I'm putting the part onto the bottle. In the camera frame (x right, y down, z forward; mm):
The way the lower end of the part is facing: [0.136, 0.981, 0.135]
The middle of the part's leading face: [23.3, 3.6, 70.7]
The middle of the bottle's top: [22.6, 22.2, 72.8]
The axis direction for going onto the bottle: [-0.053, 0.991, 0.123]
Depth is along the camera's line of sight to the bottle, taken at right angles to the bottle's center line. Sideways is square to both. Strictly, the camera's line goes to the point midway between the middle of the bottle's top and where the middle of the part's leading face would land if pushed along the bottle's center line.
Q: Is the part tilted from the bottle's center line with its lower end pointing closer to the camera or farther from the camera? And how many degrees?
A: 4° farther
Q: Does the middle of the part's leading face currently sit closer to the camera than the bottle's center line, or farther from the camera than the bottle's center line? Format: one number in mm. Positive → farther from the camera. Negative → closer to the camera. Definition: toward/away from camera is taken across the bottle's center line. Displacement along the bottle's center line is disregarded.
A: 0.1
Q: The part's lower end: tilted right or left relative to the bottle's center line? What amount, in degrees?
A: 10° right
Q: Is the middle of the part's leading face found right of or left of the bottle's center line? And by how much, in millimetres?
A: 0.4 mm left
